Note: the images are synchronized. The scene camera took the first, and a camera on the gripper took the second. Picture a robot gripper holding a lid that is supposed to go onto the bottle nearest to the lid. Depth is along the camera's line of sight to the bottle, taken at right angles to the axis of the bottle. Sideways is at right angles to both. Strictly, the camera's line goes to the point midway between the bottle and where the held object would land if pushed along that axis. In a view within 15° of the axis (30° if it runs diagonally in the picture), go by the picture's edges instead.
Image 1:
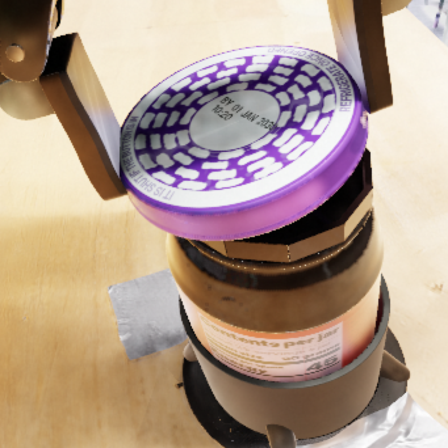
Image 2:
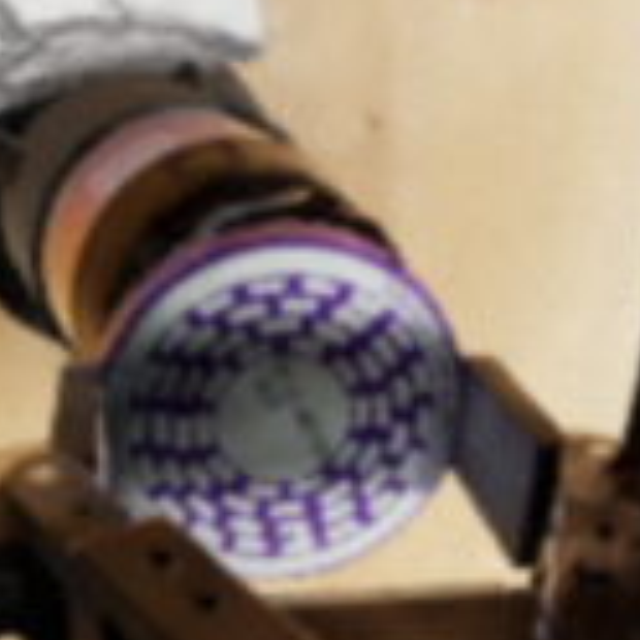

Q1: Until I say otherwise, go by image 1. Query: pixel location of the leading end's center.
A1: [241, 139]
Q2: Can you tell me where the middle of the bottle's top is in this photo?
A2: [268, 164]
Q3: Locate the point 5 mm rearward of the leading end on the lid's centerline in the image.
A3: [236, 124]
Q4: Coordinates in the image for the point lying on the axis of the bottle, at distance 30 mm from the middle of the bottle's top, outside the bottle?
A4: [263, 74]
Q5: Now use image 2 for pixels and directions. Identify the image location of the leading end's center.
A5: [276, 403]
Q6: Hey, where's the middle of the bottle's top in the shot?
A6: [288, 353]
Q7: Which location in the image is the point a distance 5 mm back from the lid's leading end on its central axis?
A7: [281, 415]
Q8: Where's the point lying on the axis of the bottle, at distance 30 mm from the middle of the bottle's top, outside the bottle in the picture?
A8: [355, 422]
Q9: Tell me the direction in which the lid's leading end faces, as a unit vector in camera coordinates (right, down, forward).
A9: [-0.02, -0.41, 0.91]
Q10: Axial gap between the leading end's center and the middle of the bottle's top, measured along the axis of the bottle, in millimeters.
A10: 13.2 mm
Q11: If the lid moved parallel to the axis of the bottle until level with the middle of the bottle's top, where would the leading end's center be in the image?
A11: [251, 374]
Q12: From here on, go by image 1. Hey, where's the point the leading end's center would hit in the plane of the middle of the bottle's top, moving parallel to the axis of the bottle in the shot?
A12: [245, 176]
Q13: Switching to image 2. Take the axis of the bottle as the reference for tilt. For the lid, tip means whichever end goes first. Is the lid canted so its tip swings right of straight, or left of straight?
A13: Right
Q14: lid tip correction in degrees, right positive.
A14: -8.5
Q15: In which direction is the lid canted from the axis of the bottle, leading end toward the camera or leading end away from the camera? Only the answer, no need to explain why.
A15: Away
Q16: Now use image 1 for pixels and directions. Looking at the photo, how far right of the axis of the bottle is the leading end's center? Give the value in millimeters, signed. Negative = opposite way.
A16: -6.8
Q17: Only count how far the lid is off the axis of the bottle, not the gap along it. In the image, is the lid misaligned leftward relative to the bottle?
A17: Yes
